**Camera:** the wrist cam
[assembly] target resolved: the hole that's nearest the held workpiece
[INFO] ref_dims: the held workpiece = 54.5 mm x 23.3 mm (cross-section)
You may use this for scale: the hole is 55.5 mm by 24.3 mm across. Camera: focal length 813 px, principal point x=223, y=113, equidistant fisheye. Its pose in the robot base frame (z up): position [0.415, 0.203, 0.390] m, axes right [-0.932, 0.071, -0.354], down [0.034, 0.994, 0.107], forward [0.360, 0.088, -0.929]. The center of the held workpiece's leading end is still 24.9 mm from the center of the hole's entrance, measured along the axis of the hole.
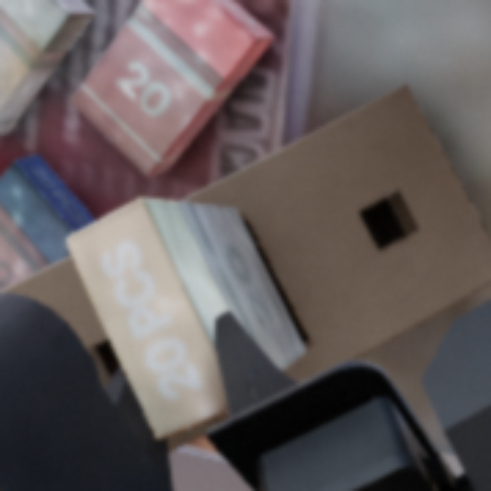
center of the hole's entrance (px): x=249, y=293
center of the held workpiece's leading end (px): x=241, y=294
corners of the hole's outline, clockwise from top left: x=186, y=241, x=244, y=211, x=314, y=345, x=254, y=375
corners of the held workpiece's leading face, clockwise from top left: x=177, y=237, x=236, y=206, x=307, y=352, x=246, y=380
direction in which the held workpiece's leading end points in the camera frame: [0.28, 0.14, 0.95]
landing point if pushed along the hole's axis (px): x=243, y=293
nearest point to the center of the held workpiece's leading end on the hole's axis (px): x=248, y=294

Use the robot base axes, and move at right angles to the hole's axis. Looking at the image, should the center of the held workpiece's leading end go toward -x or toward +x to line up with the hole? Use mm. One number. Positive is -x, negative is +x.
2.4

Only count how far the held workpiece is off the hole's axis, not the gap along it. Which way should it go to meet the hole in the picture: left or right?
Right

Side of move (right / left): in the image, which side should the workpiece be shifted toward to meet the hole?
Right

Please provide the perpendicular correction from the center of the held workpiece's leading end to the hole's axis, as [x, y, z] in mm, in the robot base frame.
[-2.4, 0.1, -0.8]

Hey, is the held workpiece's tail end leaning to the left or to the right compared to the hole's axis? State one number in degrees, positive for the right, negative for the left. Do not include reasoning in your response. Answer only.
-13

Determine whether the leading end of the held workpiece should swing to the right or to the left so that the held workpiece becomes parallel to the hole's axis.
left

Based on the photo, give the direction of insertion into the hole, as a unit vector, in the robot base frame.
[0.31, 0.30, -0.90]

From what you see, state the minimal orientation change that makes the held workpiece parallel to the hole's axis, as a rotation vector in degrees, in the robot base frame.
[4, -13, -3]

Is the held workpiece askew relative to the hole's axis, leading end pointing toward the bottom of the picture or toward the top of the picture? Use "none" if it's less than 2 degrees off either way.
up

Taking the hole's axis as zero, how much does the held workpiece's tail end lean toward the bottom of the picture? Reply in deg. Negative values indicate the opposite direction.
4
